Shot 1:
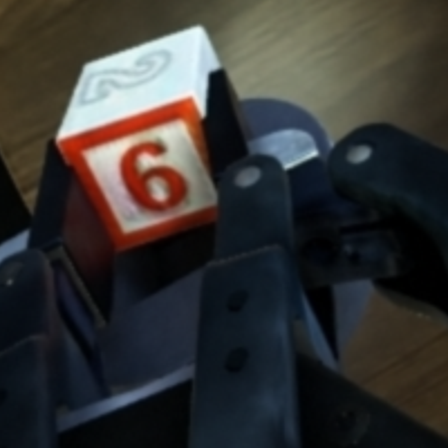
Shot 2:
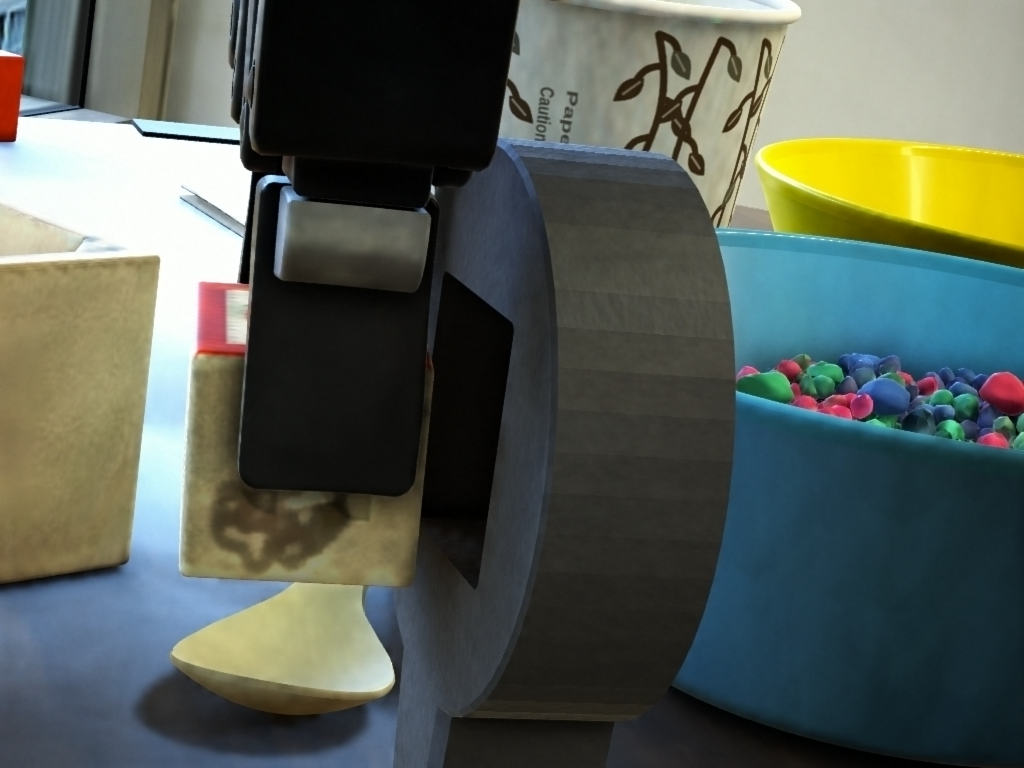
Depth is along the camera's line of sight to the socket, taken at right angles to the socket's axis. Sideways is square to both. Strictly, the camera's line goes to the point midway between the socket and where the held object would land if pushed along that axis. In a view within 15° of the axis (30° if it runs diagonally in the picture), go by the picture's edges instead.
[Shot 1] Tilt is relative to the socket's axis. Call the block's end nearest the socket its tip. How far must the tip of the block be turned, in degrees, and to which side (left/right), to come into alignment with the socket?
10 degrees, right
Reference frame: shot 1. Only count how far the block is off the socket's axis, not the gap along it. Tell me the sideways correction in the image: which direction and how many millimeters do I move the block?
Left, 4.9 mm
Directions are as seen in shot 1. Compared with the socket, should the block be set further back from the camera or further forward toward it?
Further forward
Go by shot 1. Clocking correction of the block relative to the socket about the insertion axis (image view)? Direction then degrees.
CCW 7 deg
